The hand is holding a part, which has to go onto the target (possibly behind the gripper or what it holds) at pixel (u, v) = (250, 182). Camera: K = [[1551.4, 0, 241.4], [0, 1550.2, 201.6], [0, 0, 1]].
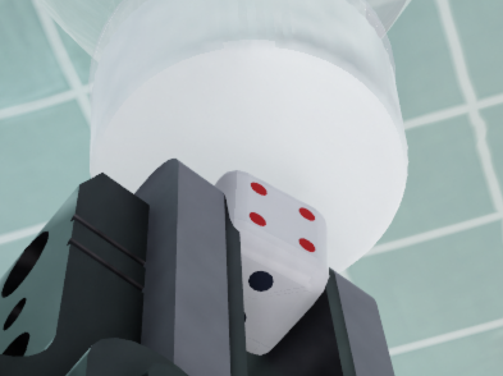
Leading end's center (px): [250, 227]
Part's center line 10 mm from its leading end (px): [247, 290]
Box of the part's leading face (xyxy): [168, 155, 334, 295]
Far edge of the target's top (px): [259, 304]
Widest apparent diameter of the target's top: 319 px
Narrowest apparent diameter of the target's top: 258 px
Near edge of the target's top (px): [239, 45]
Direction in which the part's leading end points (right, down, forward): [0.03, -0.53, 0.85]
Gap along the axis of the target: 4 mm
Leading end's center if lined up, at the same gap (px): [252, 207]
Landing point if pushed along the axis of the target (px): [248, 202]
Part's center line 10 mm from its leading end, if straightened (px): [256, 297]

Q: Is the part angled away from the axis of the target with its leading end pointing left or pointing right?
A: Right

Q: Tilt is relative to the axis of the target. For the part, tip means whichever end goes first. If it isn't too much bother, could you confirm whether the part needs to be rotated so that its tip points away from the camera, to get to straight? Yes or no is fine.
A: No

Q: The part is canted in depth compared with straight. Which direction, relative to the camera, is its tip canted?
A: Away from the camera

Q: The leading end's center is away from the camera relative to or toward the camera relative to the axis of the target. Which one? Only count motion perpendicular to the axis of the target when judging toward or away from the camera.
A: Away

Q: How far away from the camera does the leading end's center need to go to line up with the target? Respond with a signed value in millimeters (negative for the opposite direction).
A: -2
